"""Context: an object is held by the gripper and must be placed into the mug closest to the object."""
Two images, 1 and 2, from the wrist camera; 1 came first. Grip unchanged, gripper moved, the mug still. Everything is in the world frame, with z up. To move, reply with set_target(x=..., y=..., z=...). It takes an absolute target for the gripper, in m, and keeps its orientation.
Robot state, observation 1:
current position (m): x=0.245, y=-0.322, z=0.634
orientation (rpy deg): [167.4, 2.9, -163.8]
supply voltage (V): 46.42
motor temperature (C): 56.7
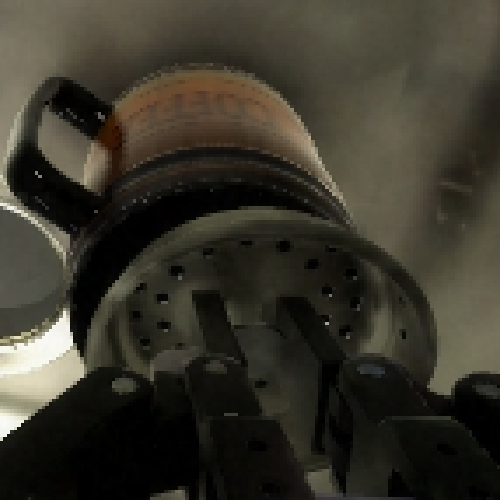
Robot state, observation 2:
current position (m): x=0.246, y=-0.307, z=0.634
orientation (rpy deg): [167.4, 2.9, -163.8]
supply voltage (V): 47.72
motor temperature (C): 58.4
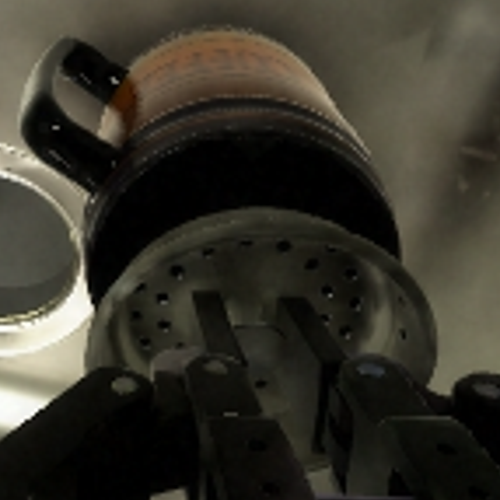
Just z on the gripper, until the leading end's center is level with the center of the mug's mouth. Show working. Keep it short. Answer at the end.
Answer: Now at x=0.246, y=-0.307, z=0.634
Move by x=0.000, y=0.000, z=-0.004
x: 0.246 + 0.000 = 0.246
y: -0.307 + 0.000 = -0.307
z: 0.634 - 0.004 = 0.630
Answer: set_target(x=0.246, y=-0.307, z=0.630)

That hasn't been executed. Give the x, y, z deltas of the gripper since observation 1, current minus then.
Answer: x=0.001, y=0.015, z=0.000

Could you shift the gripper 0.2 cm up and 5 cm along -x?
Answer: set_target(x=0.196, y=-0.307, z=0.636)
